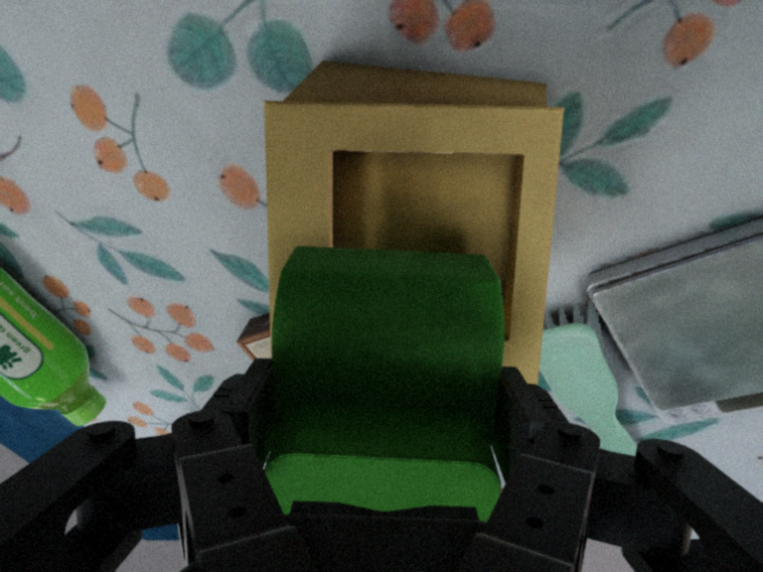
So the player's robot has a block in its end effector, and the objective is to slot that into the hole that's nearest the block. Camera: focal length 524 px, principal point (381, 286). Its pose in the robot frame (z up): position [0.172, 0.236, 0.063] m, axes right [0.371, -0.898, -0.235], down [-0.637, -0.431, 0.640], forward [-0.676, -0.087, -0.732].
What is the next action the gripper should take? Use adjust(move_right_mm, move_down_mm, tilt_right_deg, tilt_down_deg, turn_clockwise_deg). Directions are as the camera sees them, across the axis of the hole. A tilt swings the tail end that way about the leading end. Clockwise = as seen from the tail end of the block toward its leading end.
adjust(12.7, -29.0, 0, -7, -1)
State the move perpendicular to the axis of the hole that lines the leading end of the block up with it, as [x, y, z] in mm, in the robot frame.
[27.1, 1.3, -16.2]
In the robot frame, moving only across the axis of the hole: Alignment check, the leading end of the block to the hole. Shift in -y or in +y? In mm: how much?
+y, 1.3 mm
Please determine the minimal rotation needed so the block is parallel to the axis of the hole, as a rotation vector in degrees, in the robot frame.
[-2, 7, 1]
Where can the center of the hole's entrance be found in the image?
(422, 249)
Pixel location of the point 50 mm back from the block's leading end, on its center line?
(384, 422)
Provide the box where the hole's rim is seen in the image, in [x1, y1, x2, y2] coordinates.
[329, 149, 524, 341]
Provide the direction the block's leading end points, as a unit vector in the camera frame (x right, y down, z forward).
[0.02, -0.34, 0.94]
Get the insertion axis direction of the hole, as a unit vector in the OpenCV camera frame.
[0.01, -0.22, 0.97]
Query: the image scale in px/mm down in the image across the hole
2.8
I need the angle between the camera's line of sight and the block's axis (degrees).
26°
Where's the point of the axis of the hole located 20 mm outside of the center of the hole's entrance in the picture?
(426, 259)
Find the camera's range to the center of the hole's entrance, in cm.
18.5 cm
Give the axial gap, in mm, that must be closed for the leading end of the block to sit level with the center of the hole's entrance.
Unclear when looking along the axis: probably 0 to 17 mm. A side view would settle it.
